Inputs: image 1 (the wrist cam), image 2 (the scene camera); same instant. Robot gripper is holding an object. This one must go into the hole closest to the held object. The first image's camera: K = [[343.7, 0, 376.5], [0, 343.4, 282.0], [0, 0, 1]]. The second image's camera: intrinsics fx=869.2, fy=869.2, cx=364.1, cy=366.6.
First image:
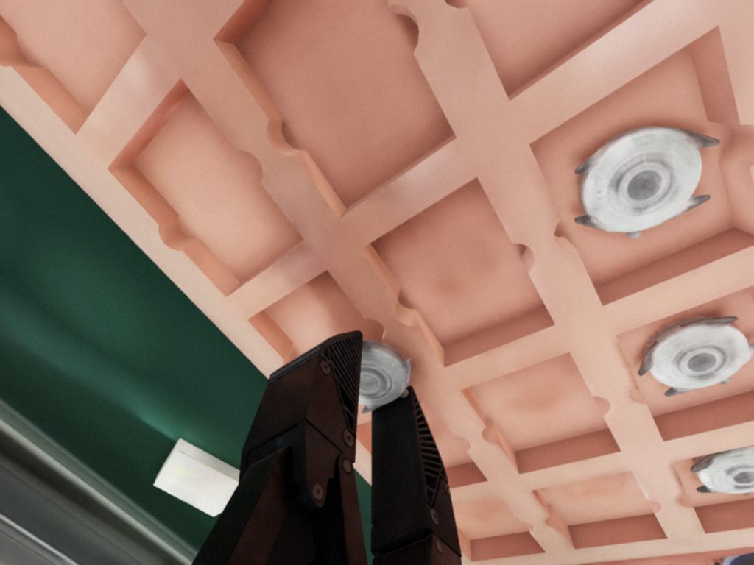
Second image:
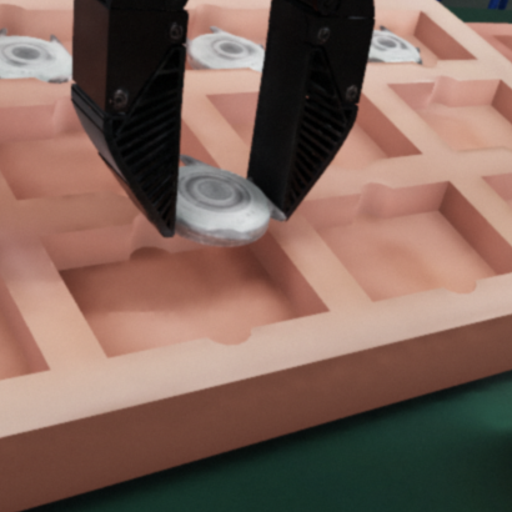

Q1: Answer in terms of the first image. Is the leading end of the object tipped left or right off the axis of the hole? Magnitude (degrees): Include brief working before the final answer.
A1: Leading end at (369, 368)
10 mm back along its center line: (367, 382)
If it were straight, that would be at (366, 381)
The difference has a component of 0.9 px right
At about 1.94 px/mm, that's 0.9 / 1.94 = 0.5 mm
Its rear end leans asin(0.5 / 10) = 3° that way, so its leading end points left
Answer: left, 3 degrees
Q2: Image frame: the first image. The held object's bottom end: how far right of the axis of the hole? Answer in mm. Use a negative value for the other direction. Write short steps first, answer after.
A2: Leading end at (369, 368), hole at (329, 348)
Gap along the axis ≈ 9.7 mm
Pushed straight in, it lands at (372, 356)
Its miss has a component of 42.7 px right
Scale that way ≈ 1.77 px/mm
Offset = 42.7 / 1.77 = 24.1 mm
Answer: 24.1
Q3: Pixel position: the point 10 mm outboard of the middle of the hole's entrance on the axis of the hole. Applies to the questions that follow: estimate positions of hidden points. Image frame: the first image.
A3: (325, 360)
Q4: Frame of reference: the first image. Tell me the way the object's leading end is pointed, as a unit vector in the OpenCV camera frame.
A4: [0.10, -0.51, 0.86]
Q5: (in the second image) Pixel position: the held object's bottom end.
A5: (209, 215)
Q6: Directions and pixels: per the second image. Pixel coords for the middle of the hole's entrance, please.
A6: (187, 275)
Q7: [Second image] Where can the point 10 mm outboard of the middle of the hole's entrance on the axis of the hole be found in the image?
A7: (190, 252)
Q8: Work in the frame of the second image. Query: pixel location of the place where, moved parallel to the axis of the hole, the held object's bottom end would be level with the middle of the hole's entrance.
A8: (206, 237)
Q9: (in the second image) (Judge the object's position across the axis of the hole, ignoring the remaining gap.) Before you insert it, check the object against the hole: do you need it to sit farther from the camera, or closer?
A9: Closer
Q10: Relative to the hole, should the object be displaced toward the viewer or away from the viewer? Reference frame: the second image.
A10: Toward the viewer
